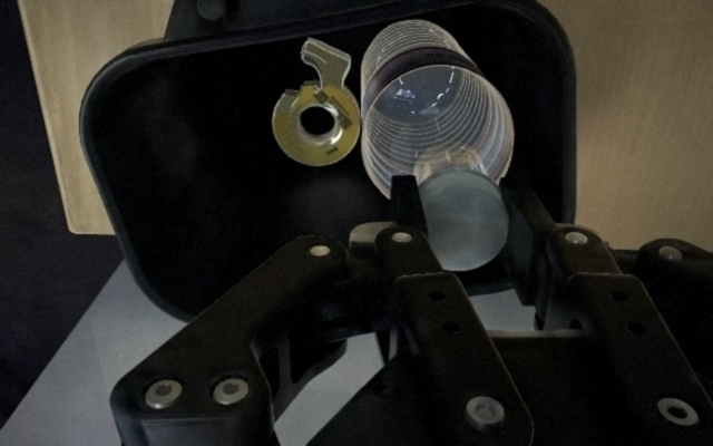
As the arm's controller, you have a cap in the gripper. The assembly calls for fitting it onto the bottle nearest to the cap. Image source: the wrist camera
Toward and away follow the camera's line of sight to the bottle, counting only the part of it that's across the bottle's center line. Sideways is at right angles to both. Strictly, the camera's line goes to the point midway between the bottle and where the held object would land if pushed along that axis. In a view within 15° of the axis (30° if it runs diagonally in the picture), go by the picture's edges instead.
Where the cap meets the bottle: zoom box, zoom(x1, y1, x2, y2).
zoom(350, 120, 560, 330)
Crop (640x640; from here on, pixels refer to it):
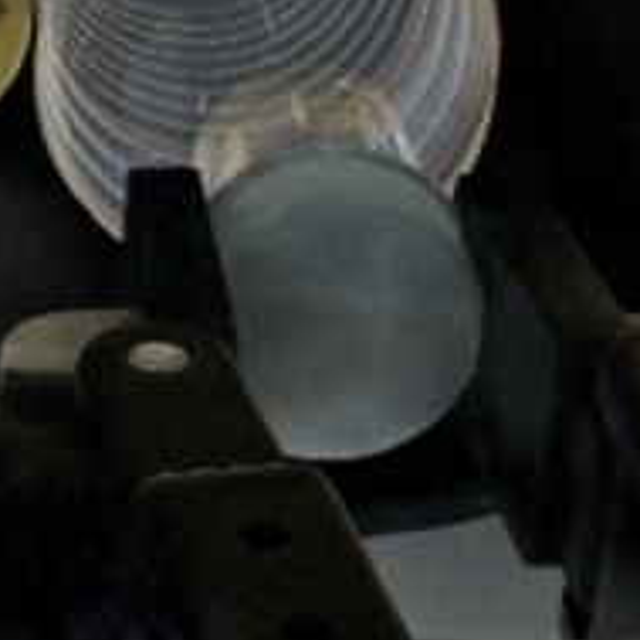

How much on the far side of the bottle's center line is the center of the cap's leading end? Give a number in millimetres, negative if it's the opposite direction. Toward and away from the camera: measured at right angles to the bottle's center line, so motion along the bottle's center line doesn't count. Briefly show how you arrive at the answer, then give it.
Leading end at x=321, y=281, bottle at x=315, y=209
Gap along the axis ≈ 28.5 mm
Pushed straight on, it lands at x=283, y=168
Its miss has a component of 49.8 px closer to the camera
Scale that way ≈ 8.04 px/mm
Offset = 49.8 / 8.04 = 6.2 mm
Answer: -6.2

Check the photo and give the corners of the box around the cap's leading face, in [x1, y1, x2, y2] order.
[173, 142, 471, 408]

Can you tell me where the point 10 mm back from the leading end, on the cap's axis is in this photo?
x=337, y=329

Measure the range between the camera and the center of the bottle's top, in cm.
20.1 cm
